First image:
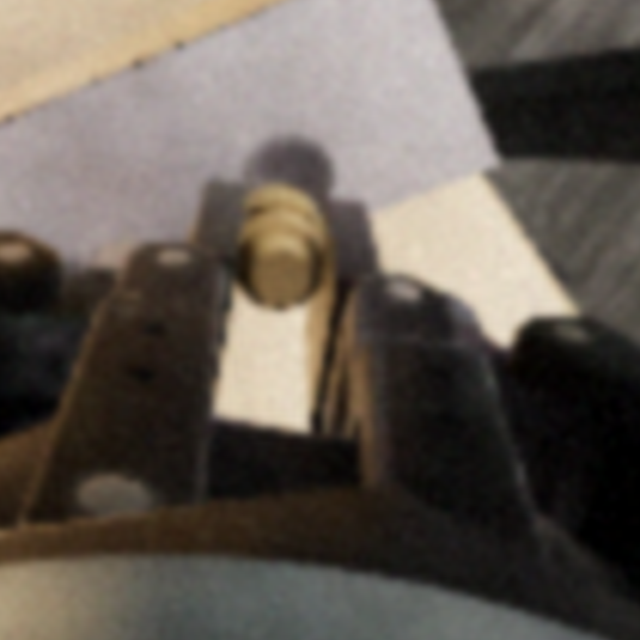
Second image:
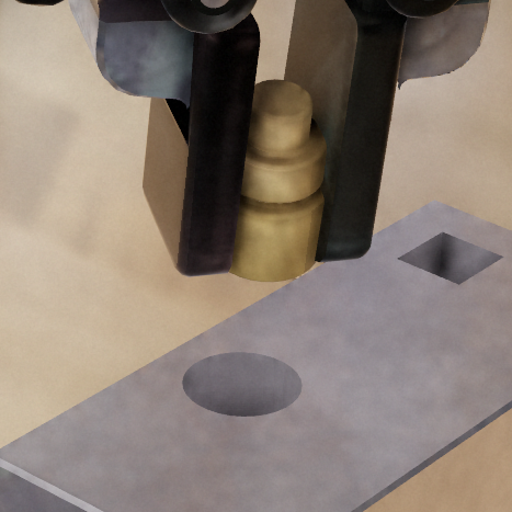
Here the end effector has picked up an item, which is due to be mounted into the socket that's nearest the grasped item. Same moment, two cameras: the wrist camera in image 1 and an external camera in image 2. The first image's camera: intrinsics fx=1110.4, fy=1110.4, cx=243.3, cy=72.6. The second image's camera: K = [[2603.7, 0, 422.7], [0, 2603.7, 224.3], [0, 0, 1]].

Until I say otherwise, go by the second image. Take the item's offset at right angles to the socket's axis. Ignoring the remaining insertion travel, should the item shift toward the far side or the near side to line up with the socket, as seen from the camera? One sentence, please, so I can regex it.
It should shift toward the near side.
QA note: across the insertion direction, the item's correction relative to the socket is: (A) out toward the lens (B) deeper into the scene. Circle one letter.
A
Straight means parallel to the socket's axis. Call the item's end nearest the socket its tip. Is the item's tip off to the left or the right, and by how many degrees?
The left, 4°
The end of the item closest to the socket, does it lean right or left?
It leans left.
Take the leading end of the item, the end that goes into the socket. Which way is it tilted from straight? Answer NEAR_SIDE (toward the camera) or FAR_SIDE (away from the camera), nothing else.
FAR_SIDE
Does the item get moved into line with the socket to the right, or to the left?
left
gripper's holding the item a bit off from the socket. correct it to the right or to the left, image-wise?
to the left
